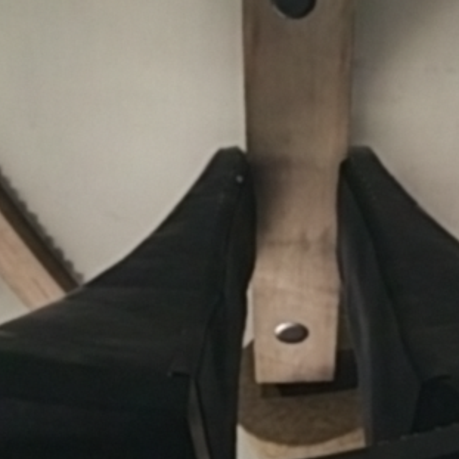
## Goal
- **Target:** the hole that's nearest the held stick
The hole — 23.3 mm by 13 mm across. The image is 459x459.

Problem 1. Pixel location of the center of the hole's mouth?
[309, 374]

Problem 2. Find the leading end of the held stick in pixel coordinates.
[294, 371]

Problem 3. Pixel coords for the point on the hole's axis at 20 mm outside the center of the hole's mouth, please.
[288, 322]

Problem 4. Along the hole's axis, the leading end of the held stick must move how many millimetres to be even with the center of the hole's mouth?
5 mm

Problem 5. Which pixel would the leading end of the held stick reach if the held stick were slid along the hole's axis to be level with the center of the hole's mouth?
[299, 383]

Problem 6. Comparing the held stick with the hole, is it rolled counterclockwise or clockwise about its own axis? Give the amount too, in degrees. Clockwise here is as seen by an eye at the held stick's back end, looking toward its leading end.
4 deg counterclockwise

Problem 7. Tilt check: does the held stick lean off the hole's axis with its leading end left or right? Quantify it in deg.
13 deg left

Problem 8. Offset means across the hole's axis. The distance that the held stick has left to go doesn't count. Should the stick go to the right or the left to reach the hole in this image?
The right

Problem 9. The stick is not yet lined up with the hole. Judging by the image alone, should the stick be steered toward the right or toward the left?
Toward the right

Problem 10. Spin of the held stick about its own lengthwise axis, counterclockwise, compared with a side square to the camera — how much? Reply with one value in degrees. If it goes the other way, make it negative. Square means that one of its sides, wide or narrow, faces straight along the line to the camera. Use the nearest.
2

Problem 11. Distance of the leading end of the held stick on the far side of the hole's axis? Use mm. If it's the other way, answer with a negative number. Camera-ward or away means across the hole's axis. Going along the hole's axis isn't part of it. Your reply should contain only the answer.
-2

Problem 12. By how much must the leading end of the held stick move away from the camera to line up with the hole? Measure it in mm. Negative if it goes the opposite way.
2
